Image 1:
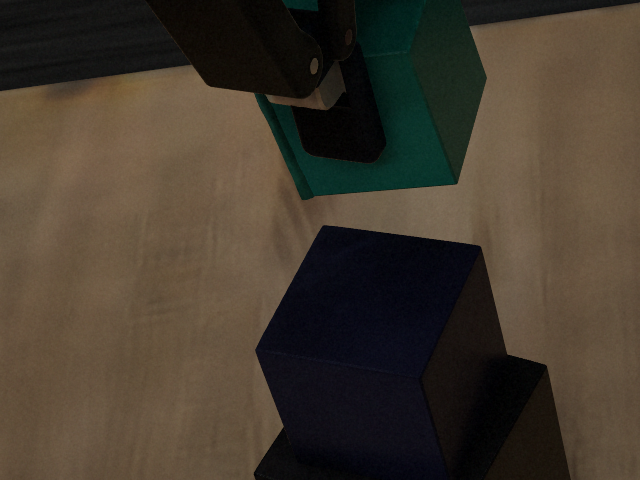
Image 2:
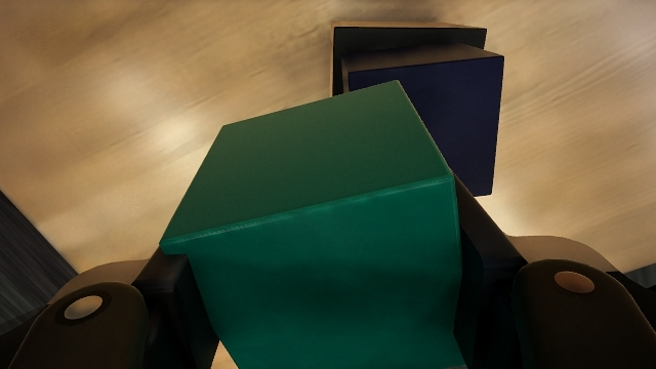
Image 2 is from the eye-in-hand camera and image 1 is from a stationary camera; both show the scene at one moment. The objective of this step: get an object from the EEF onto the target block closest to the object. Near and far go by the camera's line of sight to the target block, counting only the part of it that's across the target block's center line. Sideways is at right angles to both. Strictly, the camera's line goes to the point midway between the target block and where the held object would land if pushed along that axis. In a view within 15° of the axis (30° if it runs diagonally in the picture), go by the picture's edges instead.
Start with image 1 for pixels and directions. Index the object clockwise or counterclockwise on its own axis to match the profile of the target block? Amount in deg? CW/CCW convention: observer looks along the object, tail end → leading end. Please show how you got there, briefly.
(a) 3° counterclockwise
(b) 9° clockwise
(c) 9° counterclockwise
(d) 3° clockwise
Across its leading end, its midline runs from (318, 146) to (473, 131)
Matched to the target block, that would run from (322, 137) to (469, 140)
So it's rolled about 9° counterclockwise
=> b
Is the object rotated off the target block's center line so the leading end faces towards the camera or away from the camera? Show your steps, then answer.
Leading end at (394, 138)
20 mm back along its center line: (372, 82)
If it were straight, that would be at (379, 83)
The difference has a component of 3.3 px away from the camera
At about 2.33 px/mm, that's 3.3 / 2.33 = 1.4 mm
Its tail end leans asin(1.4 / 20) = 4° that way, so its leading end points towards the camera
=> Towards
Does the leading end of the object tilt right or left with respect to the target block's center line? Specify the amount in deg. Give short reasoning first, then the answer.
Leading end at (394, 138)
20 mm back along its center line: (372, 82)
If it were straight, that would be at (379, 83)
The difference has a component of 6.7 px left
At about 3.75 px/mm, that's 6.7 / 3.75 = 1.8 mm
Its tail end leans asin(1.8 / 20) = 5° that way, so its leading end points right
=> Right, 5°
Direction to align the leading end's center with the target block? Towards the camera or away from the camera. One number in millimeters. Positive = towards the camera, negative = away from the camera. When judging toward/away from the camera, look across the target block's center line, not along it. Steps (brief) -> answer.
Image 1: leading end at (394, 138), target block at (368, 296)
Image 2: leading end at (332, 179), target block at (425, 138)
Let g be the gap along the axis, d the offset away from image 1's camera, and s the offset to the right in image 1
s ≈ 18.7 mm
In image 1 it looks 39.3 mm out along the axis: 0.71 g + 0.7 d - 0.02 s = 39.3
In image 2 it looks -25.9 mm across the axis (right is positive): -1.0 d + 0.05 s = -25.9
Solving: g = 29.4 mm, d = 26.8 mm
=> 26.8
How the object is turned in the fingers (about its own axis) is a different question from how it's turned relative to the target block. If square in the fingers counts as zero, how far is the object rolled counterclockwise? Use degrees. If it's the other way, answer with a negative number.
11
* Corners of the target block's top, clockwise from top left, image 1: (321, 222), (483, 243), (420, 378), (252, 350)
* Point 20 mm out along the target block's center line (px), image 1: (353, 245)
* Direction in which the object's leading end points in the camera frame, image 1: [0.32, 0.72, 0.62]
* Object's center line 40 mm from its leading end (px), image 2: (337, 293)
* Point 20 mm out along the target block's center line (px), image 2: (442, 160)
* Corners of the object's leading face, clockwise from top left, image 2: (220, 125), (401, 77), (425, 225), (279, 257)
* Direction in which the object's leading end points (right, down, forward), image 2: [-0.02, -0.53, 0.85]
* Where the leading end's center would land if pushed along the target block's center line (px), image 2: (329, 144)
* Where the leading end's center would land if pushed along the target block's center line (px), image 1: (414, 214)
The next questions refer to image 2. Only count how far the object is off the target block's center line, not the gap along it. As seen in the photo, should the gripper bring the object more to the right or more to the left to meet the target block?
It should bring it more to the right.
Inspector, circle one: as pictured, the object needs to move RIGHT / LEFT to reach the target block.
Right
